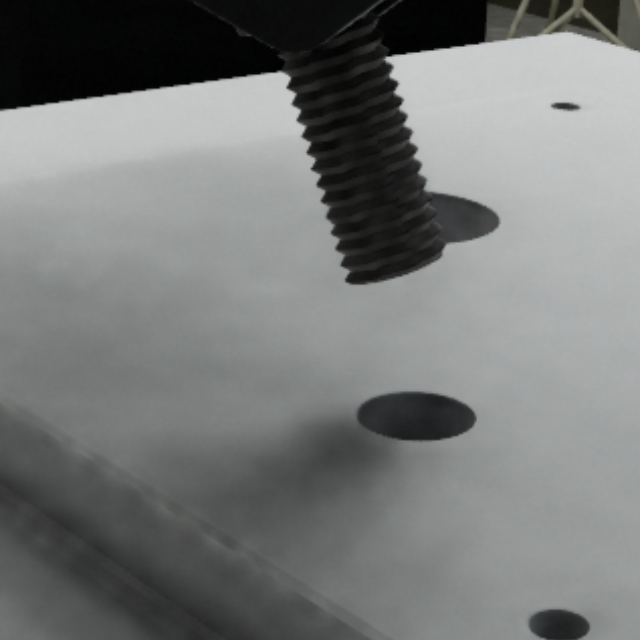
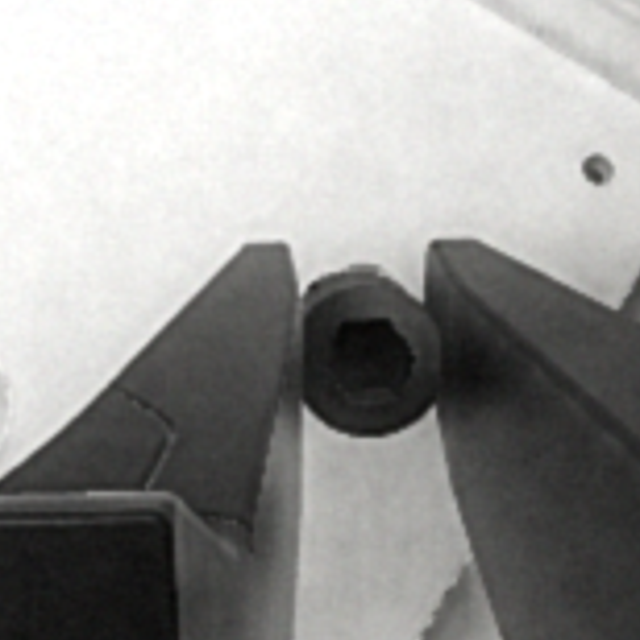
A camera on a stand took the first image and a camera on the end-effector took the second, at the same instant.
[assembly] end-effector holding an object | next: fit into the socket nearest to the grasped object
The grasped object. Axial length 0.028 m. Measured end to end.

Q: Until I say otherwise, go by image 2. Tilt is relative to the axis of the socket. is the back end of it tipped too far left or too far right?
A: left
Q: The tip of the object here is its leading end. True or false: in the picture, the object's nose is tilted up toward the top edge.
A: True
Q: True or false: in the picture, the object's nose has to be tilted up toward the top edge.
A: False
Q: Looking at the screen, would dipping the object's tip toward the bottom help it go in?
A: Yes
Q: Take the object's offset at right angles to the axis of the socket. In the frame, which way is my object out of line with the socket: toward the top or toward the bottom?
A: bottom
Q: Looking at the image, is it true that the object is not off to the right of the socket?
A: Yes
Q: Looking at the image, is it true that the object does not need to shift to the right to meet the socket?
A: No
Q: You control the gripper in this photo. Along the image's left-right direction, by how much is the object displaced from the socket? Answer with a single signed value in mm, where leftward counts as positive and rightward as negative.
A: +4.7 mm
